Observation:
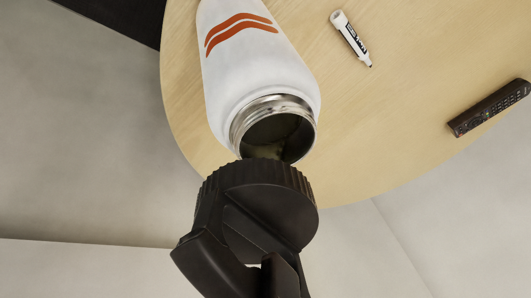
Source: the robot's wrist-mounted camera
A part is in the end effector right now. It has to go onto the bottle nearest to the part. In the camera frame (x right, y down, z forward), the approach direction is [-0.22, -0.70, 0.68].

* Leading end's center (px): (255, 202)
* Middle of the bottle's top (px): (277, 145)
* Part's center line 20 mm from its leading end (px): (257, 229)
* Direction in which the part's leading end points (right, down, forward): [-0.07, -0.57, 0.82]
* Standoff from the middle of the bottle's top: 36.3 mm
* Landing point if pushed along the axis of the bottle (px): (245, 158)
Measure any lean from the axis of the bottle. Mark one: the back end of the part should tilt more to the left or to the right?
right
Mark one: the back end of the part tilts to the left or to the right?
left
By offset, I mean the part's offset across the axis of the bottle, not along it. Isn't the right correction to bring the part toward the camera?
Yes
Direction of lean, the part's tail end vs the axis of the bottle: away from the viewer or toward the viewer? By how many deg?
Toward, 12 deg
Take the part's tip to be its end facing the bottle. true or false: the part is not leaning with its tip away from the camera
false
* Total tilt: 14 deg
